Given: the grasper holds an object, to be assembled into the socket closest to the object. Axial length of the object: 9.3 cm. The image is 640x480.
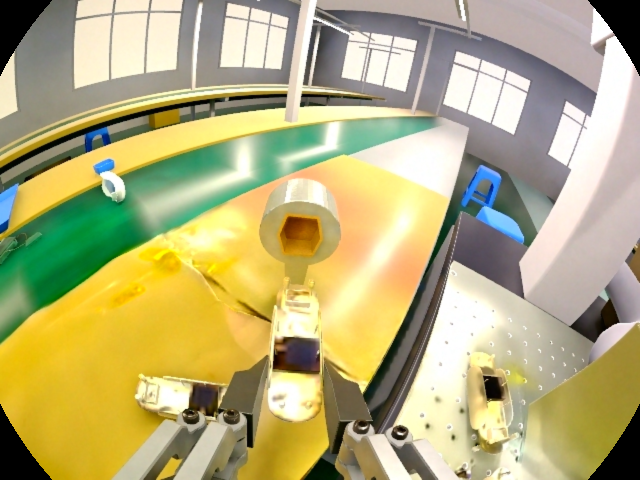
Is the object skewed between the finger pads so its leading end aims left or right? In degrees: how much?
3 degrees left
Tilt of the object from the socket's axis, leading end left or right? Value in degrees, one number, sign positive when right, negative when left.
0
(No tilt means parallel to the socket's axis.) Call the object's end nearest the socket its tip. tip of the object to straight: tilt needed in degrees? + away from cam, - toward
+2°
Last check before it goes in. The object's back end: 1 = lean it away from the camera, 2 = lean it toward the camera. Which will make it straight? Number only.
2
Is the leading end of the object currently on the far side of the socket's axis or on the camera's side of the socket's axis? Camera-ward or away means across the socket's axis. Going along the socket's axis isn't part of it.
far side
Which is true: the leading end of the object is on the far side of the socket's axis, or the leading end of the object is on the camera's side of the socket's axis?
far side
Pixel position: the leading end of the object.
(297, 285)
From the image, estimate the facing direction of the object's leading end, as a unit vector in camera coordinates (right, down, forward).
[-0.03, -0.64, 0.77]
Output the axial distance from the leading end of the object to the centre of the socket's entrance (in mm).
27.5
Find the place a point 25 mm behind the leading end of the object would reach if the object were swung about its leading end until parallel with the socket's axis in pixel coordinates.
(297, 314)
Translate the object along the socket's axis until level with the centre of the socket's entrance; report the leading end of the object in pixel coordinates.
(298, 258)
